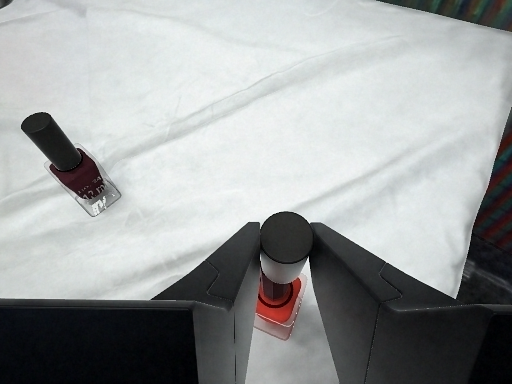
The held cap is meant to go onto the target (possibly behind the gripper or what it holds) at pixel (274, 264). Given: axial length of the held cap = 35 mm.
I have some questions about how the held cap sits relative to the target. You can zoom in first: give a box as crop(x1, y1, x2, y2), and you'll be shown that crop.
crop(220, 190, 350, 320)
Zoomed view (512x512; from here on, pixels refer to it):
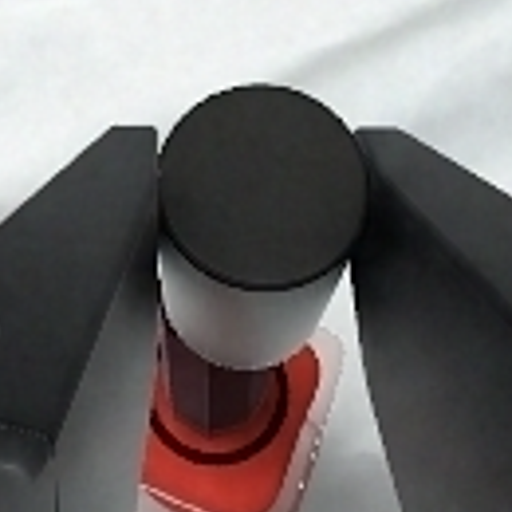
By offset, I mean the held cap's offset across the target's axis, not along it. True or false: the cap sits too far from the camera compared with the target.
True
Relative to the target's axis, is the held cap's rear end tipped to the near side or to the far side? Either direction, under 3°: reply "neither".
near side
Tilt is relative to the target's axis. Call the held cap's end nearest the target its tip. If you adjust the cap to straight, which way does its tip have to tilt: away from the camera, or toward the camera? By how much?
Toward the camera, 8.4 degrees
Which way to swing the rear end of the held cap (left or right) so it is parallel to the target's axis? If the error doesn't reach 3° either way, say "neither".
neither
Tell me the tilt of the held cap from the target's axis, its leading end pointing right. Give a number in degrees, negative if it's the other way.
-1.3
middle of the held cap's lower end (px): (243, 285)
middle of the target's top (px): (215, 295)
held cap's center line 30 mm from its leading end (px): (259, 199)
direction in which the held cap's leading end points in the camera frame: [0.03, 0.43, 0.90]
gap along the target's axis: 1 mm
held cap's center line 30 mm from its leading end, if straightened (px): (252, 148)
